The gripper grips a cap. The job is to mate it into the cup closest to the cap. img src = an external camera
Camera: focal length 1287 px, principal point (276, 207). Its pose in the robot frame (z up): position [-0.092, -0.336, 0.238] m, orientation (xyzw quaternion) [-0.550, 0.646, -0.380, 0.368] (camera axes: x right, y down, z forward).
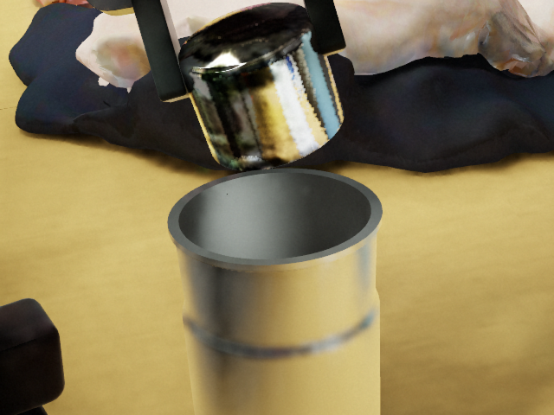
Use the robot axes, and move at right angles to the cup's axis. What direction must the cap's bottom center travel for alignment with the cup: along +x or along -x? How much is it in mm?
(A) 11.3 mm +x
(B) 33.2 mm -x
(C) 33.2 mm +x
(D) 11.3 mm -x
D

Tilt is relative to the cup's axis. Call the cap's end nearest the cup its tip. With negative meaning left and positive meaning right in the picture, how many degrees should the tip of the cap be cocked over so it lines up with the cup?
-14°

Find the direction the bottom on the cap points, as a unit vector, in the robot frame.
[0.06, -0.25, -0.96]

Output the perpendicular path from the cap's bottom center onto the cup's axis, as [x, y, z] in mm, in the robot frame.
[-11.3, 3.4, 0.0]

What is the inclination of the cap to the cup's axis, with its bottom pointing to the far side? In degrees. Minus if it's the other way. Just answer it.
+5

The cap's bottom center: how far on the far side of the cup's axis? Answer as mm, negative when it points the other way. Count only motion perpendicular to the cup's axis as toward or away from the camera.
+11.6
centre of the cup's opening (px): (274, 216)
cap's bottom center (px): (278, 132)
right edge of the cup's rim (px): (371, 209)
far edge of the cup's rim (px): (272, 175)
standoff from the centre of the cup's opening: 19.3 mm
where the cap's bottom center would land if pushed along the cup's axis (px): (282, 196)
